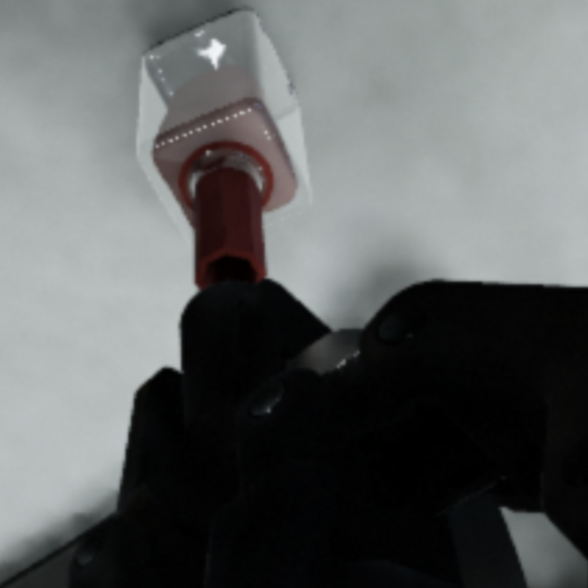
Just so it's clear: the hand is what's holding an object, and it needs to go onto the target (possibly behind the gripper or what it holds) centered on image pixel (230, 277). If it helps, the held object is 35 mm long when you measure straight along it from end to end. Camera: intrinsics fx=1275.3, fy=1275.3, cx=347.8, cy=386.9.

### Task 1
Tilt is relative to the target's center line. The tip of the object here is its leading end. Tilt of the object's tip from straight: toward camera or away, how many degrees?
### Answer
Away, 8°

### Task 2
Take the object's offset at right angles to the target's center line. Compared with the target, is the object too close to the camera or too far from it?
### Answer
Too close

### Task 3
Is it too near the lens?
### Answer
Yes

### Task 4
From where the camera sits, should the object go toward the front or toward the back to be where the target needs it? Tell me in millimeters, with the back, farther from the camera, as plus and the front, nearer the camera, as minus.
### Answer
+2.7 mm
